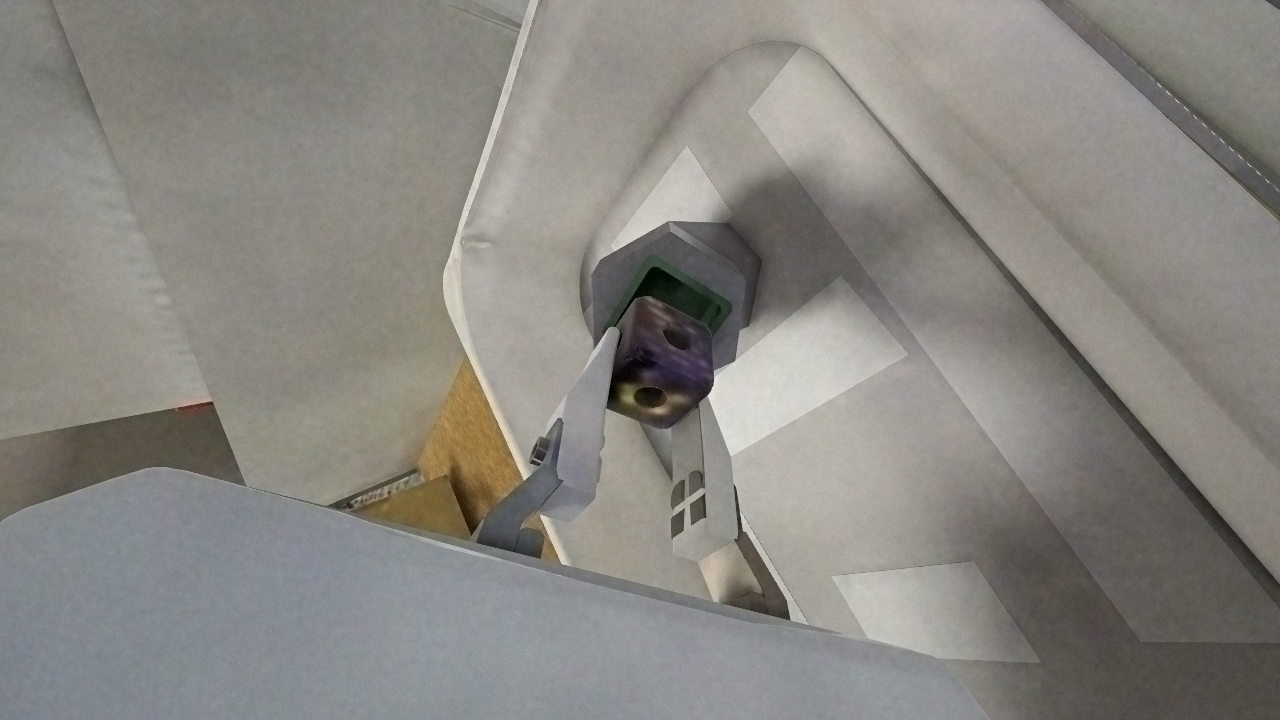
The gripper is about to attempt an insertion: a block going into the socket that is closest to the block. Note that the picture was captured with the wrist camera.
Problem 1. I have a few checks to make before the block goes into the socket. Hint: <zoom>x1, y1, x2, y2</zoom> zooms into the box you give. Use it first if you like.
<zoom>540, 230, 750, 440</zoom>
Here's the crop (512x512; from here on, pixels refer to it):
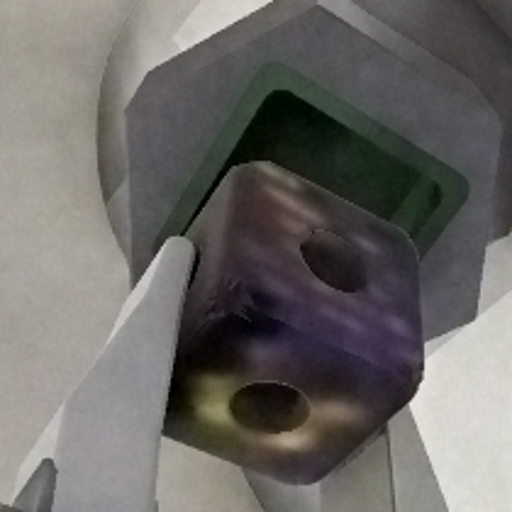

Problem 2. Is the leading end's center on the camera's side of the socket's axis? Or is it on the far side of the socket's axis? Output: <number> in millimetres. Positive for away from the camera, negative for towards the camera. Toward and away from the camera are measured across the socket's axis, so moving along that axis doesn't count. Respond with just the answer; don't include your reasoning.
-0.4

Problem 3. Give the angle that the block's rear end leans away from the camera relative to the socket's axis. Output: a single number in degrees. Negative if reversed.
19

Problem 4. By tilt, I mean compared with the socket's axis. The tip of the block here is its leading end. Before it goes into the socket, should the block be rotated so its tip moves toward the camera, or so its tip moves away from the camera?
It should be rotated so its tip moves away from the camera.

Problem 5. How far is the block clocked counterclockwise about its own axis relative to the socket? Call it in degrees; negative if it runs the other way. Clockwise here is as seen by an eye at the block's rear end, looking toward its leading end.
1

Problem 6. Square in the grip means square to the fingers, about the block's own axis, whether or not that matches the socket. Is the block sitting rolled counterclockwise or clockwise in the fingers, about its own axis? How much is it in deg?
1° counterclockwise

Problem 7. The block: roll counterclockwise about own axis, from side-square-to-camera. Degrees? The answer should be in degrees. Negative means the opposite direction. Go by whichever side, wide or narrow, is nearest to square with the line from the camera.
-27

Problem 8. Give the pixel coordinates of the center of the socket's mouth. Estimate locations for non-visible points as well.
(307, 221)

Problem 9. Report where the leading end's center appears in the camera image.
(283, 254)

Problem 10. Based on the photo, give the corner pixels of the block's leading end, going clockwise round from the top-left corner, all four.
(245, 143), (421, 233), (315, 346), (155, 274)

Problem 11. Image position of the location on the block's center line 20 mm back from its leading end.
(276, 338)

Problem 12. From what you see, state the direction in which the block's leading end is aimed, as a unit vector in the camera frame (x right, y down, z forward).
[0.09, -0.71, 0.70]

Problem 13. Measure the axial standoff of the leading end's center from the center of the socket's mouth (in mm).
16.9

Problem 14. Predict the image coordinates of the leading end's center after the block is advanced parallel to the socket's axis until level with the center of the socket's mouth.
(284, 220)

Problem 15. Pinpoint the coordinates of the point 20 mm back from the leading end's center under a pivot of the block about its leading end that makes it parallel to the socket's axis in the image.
(283, 304)
